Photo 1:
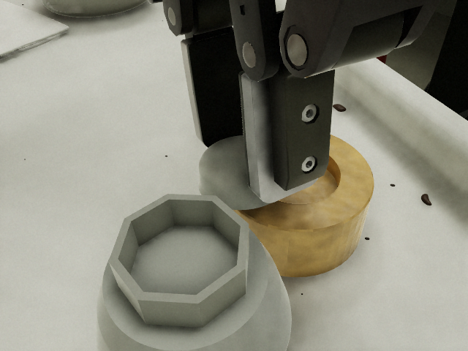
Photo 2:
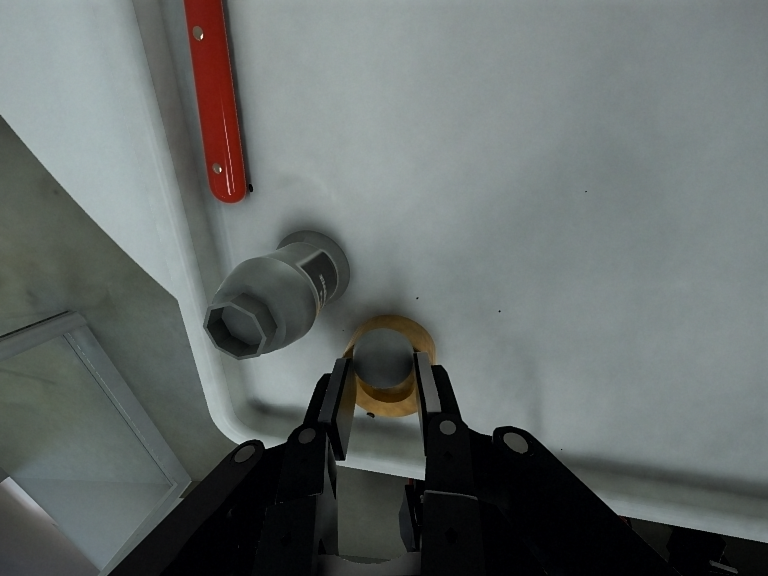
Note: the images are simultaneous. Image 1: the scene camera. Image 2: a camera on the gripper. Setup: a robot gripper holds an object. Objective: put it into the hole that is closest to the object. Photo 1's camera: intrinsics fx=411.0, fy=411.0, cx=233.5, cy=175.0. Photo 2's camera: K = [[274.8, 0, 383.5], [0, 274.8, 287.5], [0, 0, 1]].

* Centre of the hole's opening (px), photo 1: (295, 171)
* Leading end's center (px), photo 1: (243, 180)
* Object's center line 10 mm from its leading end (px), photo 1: (241, 154)
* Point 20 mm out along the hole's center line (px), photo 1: (299, 124)
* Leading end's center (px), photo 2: (383, 354)
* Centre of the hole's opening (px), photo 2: (386, 380)
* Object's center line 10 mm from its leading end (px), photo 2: (382, 367)
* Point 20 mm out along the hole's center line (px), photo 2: (379, 410)
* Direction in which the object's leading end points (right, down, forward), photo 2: [0.03, -0.39, 0.92]
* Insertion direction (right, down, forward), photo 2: [0.17, -0.38, 0.91]
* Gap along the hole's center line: 4.5 mm
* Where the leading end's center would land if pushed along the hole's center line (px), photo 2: (384, 348)
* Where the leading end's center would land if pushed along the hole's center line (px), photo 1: (243, 190)

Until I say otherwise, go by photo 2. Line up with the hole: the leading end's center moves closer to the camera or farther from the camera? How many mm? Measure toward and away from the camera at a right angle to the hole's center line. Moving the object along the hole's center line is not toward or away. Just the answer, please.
Farther, 19.6 mm

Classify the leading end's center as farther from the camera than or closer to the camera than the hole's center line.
Closer

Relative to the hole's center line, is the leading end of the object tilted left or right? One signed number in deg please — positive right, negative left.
-8

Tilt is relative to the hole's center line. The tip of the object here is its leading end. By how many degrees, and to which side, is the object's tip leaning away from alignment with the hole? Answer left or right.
8 degrees, left
